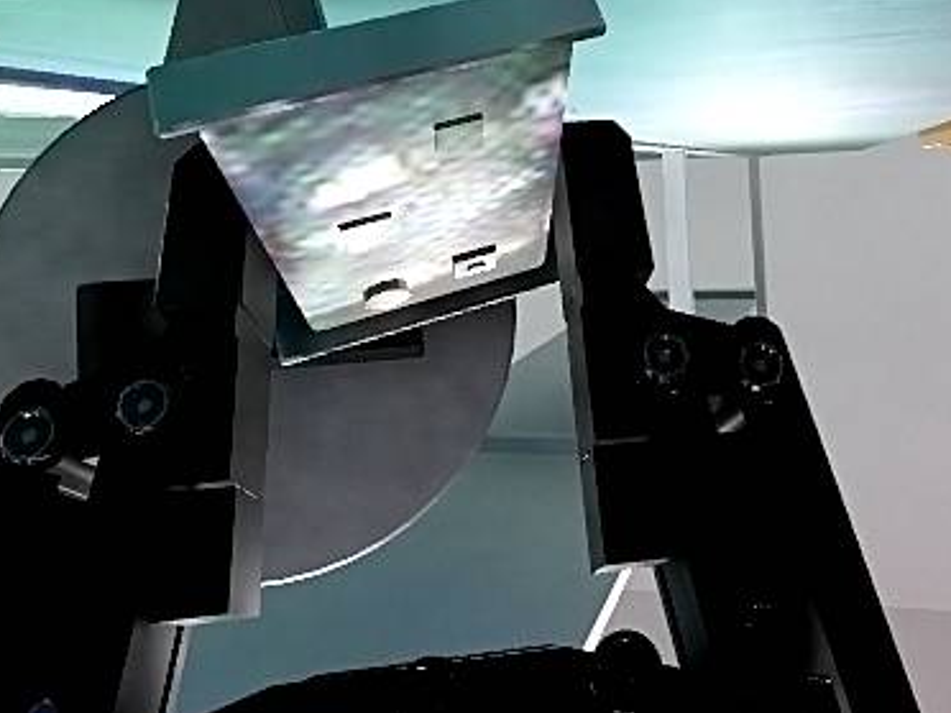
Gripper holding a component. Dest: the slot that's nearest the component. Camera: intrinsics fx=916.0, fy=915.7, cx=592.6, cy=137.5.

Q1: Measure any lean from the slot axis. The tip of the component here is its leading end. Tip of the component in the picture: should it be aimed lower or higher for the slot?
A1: higher

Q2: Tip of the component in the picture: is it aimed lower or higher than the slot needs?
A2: lower

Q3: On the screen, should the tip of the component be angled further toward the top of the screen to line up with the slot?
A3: Yes

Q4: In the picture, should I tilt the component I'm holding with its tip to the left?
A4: Yes

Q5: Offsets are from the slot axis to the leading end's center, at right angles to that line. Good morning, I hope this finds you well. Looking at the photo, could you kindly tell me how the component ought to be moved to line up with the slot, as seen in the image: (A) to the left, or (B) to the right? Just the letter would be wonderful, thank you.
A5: A

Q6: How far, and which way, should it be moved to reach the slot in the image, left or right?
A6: 25.0 mm left

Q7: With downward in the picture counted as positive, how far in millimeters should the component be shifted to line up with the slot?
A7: +5.0 mm

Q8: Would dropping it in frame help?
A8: Yes

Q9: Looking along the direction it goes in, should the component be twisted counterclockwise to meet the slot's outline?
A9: No.
